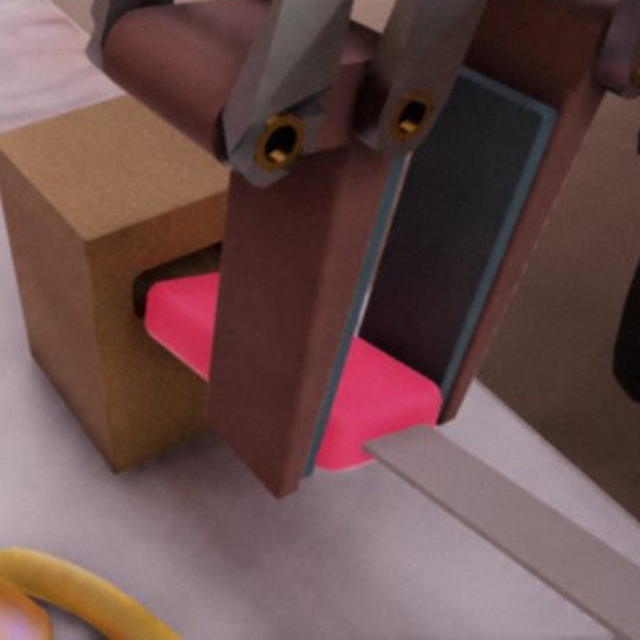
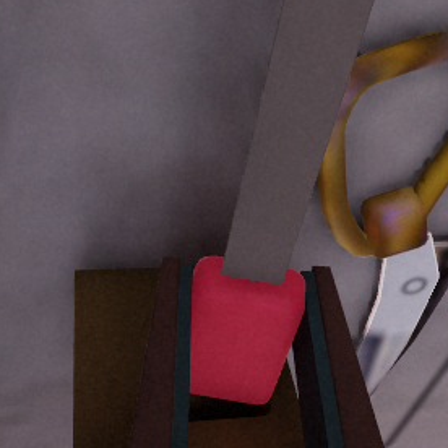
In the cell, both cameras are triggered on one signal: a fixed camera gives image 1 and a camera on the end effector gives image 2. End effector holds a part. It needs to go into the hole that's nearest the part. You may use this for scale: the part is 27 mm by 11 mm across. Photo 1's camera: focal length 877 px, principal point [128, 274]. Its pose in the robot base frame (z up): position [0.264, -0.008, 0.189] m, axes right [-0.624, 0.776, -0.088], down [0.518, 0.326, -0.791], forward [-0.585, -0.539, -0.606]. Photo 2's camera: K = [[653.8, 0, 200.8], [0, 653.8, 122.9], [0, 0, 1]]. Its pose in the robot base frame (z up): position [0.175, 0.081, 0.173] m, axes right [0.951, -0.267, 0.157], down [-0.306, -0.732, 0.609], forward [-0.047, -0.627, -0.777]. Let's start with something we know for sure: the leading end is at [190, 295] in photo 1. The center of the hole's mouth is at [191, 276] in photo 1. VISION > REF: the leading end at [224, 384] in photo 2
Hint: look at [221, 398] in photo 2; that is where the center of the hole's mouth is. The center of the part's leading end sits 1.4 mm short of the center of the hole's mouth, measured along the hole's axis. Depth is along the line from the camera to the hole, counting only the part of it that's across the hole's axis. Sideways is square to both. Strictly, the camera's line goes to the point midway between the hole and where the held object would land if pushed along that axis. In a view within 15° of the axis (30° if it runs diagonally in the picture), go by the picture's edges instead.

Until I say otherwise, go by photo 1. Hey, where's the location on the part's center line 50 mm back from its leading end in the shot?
[358, 411]
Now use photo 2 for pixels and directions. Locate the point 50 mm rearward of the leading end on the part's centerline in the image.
[246, 295]
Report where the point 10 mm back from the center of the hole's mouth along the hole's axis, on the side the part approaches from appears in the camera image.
[226, 379]
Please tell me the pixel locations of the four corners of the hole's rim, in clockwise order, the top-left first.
[170, 381], [263, 375], [273, 415], [175, 422]
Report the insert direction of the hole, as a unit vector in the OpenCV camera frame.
[-0.12, 0.79, 0.60]
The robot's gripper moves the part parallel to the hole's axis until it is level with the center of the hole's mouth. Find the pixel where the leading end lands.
[223, 386]
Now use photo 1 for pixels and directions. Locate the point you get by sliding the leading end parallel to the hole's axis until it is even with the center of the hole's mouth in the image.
[187, 292]
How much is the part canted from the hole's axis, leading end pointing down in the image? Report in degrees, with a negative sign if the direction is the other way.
+7
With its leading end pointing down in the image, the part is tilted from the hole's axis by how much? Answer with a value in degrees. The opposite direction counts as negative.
+7
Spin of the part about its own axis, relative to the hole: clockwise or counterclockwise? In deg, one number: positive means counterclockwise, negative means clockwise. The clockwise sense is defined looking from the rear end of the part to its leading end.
-15
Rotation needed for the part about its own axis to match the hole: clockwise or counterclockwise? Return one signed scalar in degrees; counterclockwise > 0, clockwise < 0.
+15
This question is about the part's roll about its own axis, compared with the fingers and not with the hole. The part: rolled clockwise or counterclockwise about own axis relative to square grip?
Clockwise
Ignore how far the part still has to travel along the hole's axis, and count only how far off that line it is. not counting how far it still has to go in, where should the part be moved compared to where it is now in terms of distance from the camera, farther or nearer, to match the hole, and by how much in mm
nearer, 2.3 mm
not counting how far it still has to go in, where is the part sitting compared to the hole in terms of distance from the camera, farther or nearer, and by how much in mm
farther, 2.3 mm
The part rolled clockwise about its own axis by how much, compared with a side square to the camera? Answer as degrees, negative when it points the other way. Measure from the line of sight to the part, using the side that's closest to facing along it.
-35
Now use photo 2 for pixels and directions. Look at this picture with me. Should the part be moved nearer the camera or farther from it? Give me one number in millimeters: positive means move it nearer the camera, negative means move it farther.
+3.8 mm
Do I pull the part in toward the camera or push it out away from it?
Pull it in toward the camera, 3.8 mm.
